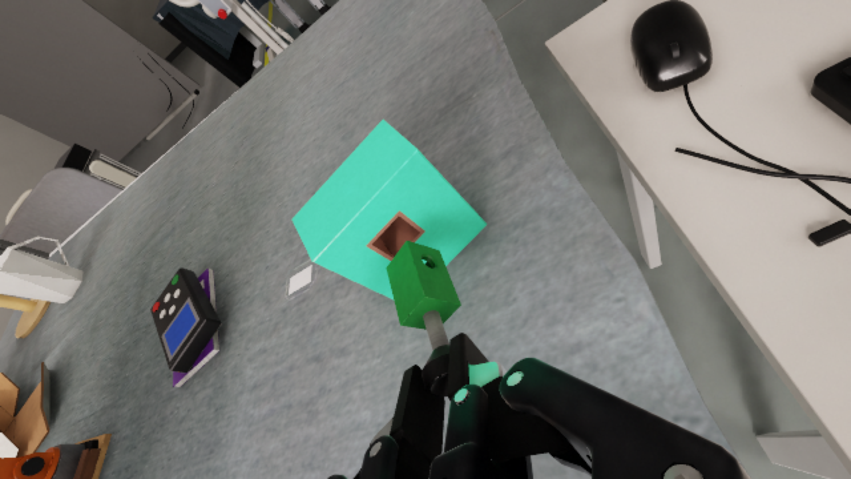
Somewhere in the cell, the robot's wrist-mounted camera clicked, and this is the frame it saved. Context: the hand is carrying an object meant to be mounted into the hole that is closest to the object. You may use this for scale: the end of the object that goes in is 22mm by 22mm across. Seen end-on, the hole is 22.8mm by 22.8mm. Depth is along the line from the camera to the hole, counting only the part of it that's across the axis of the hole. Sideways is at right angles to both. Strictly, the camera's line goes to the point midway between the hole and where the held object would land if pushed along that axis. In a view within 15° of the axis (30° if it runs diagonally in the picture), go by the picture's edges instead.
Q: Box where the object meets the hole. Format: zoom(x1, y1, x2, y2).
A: zoom(300, 190, 540, 430)
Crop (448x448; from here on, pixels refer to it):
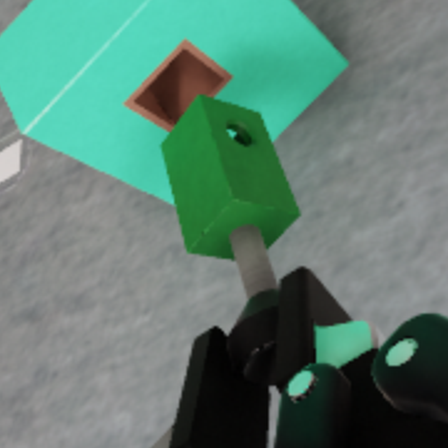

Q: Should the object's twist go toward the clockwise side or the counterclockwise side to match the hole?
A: clockwise

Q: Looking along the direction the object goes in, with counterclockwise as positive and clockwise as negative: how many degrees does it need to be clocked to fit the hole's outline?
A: -20°

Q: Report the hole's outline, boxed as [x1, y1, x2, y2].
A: [132, 47, 224, 128]

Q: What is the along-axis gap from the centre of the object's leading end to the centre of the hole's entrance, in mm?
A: 21 mm

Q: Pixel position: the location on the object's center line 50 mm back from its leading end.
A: (257, 274)

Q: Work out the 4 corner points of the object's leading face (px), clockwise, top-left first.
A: (198, 92), (260, 111), (220, 160), (159, 145)

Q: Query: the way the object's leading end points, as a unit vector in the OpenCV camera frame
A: [-0.25, -0.67, 0.70]

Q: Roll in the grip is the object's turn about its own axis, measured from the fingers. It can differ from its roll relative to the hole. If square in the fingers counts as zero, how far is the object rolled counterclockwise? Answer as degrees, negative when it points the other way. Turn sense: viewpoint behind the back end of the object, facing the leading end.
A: 20

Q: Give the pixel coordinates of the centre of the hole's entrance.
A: (180, 89)

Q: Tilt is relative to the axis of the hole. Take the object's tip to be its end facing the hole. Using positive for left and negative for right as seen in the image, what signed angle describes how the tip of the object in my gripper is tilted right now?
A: -15°

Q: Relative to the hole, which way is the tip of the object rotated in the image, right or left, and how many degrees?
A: Right, 15 degrees

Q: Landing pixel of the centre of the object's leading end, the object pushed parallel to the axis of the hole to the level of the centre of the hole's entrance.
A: (177, 86)

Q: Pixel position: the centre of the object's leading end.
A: (210, 128)
